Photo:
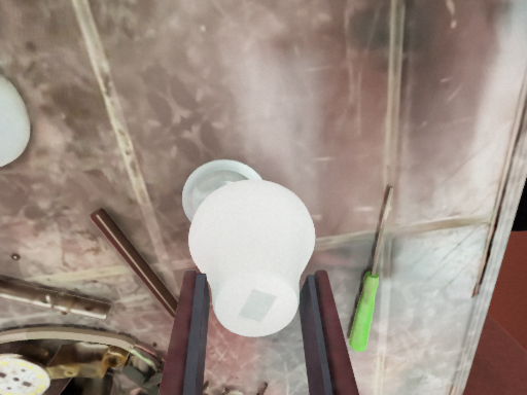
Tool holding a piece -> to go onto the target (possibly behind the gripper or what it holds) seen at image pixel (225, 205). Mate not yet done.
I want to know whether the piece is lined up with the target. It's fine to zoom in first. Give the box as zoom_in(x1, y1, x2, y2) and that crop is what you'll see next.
zoom_in(110, 130, 300, 320)
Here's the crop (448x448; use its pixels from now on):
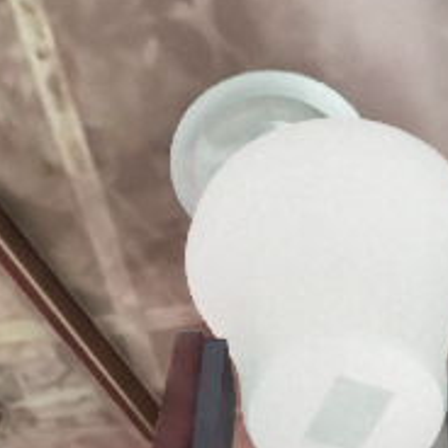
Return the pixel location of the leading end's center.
(336, 245)
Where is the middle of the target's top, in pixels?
(272, 178)
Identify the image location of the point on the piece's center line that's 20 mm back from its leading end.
(339, 304)
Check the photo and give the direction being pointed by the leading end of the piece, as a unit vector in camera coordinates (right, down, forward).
[-0.07, -0.42, 0.91]
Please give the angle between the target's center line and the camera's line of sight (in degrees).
25
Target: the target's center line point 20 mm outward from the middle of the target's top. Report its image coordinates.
(266, 217)
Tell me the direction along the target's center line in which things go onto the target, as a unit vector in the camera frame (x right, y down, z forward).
[-0.06, -0.40, 0.92]
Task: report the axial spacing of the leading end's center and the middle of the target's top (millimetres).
29.8
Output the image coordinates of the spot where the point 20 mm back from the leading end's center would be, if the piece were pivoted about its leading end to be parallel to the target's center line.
(338, 302)
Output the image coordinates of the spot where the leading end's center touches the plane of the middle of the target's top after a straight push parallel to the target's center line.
(333, 183)
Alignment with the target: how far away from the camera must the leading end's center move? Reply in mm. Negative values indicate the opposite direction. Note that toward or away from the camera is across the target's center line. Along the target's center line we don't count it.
-0.6
